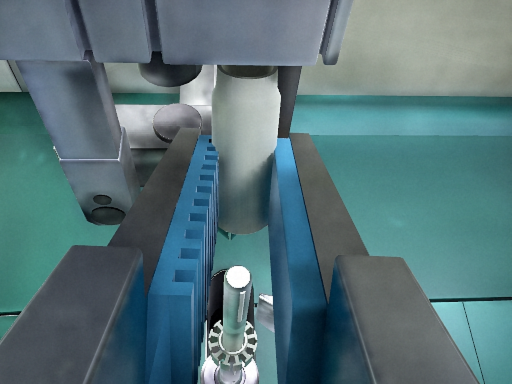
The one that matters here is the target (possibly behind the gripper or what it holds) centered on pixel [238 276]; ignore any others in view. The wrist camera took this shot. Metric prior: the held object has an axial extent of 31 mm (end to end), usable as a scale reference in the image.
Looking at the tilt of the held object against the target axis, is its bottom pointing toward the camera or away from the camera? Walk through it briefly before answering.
If it were straight, the held object would be seen about 30° from end-on
It's seen about 48° from end-on
Its upper end leans 48 - 30 = 18° away from the camera, so its bottom points toward the camera
So: Toward

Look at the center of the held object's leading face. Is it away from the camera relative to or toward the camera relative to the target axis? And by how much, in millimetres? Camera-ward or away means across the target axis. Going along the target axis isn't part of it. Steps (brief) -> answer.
Bottom at (241, 216), target at (238, 276)
Gap along the axis ≈ 36.4 mm
Pushed straight on, it lands at (235, 286)
Its miss has a component of 10.7 px toward the camera
Scale that way ≈ 3.7 px/mm
Offset = 10.7 / 3.7 = 2.9 mm
So: 2.9 mm toward

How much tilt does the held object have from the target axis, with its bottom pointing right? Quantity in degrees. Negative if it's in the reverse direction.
+2
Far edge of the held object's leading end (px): (242, 198)
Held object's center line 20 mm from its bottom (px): (244, 125)
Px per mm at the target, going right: 3.9
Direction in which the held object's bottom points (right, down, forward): [-0.05, 0.78, 0.62]
